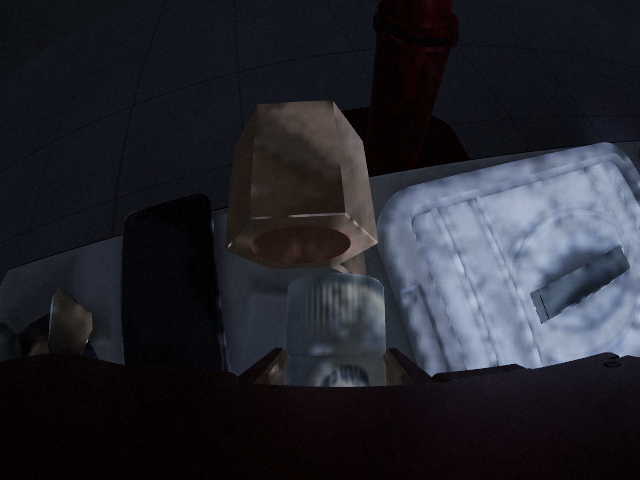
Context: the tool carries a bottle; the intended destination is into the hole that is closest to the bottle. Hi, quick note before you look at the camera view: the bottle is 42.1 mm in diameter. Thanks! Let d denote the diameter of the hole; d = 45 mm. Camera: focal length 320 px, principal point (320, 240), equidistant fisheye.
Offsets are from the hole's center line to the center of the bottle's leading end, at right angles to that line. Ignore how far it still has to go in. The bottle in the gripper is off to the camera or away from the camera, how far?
Away from the camera, 3.1 mm.
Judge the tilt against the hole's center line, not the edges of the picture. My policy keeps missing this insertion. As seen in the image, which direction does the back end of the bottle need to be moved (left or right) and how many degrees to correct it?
Right, 4 degrees
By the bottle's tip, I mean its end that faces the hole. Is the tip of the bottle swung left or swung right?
It's swung right.
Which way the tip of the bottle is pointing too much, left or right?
It points too much to the right.
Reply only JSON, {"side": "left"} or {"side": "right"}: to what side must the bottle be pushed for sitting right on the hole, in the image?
{"side": "left"}
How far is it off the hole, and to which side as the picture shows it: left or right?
14.5 mm to the right
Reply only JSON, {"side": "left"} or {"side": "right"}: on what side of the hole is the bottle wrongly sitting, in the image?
{"side": "right"}
